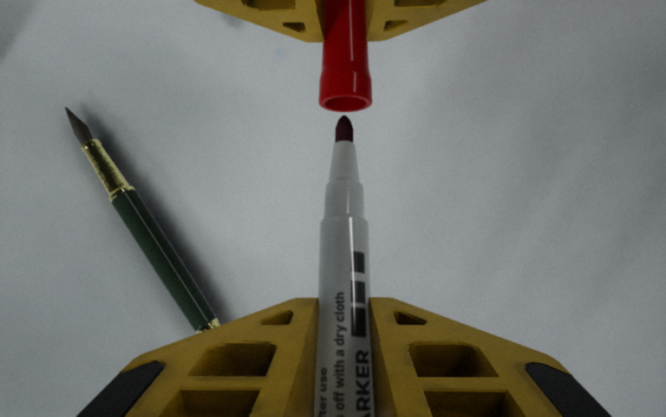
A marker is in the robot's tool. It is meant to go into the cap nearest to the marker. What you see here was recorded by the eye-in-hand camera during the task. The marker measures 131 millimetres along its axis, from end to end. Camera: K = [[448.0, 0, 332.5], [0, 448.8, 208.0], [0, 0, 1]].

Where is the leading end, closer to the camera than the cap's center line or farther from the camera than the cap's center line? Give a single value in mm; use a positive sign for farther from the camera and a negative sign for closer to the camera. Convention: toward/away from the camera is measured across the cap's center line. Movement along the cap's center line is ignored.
-0.5
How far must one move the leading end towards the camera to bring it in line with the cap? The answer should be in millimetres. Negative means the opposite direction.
-0.5
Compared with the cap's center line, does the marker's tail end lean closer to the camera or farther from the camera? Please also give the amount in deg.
closer, 16°
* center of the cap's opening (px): (345, 104)
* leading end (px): (344, 116)
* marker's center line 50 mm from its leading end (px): (344, 315)
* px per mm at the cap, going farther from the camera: 1.3
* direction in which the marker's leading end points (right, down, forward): [0.01, -0.93, 0.37]
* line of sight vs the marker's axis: 57°
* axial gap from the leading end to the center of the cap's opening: 3.4 mm
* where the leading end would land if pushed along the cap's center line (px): (344, 103)
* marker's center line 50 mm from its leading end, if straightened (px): (343, 315)
